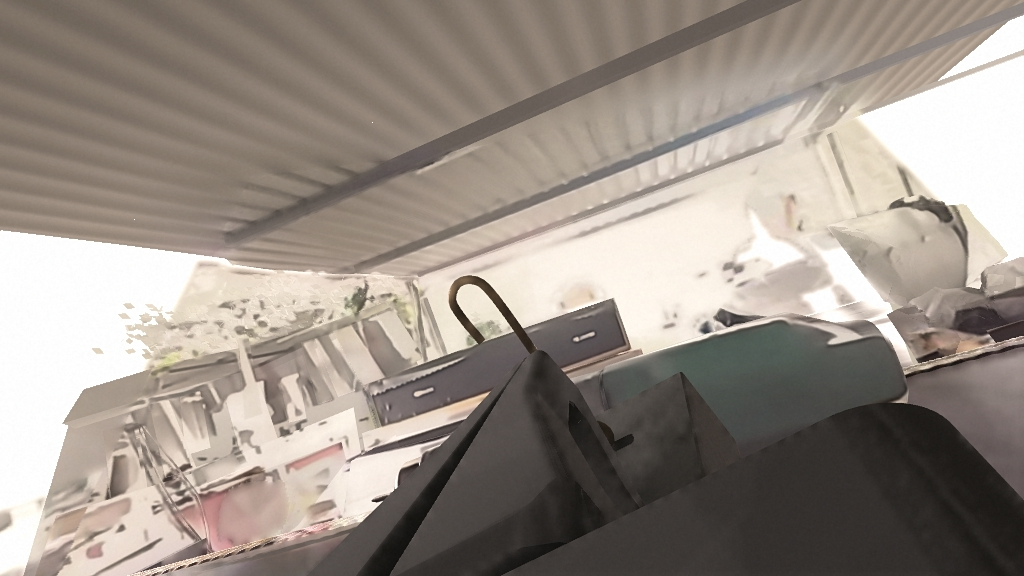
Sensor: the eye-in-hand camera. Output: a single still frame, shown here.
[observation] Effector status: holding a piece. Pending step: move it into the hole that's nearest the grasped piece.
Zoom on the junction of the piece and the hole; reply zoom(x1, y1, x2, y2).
zoom(570, 410, 670, 510)
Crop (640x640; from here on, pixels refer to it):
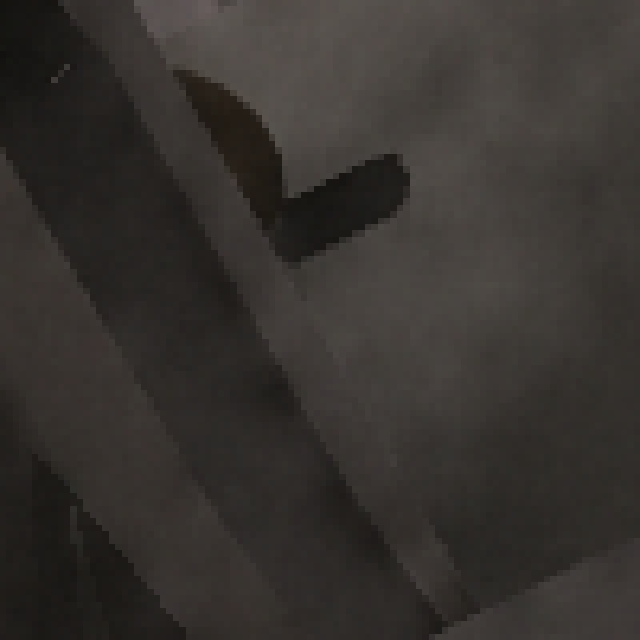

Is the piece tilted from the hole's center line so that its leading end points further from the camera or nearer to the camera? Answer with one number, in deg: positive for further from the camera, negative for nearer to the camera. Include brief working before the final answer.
Leading end at (238, 264)
10 mm back along its center line: (66, 41)
If it were straight, that would be at (68, 69)
The difference has a component of 26.8 px further from the camera
At about 14.73 px/mm, that's 26.8 / 14.73 = 1.8 mm
Its back end leans asin(1.8 / 10) = 10° that way, so its leading end points nearer to the camera
Answer: -10

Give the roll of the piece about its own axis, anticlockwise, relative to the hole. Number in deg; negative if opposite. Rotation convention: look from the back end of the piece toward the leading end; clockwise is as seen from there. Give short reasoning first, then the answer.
Across its leading end, its midline runs from (166, 297) to (311, 230)
Matched to the hole, that would run from (165, 303) to (313, 224)
So it's rolled about 7° clockwise
Answer: -7

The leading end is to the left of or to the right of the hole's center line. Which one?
left
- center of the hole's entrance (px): (290, 231)

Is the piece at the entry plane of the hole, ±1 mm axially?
yes
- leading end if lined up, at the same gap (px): (284, 224)
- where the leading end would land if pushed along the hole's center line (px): (245, 272)
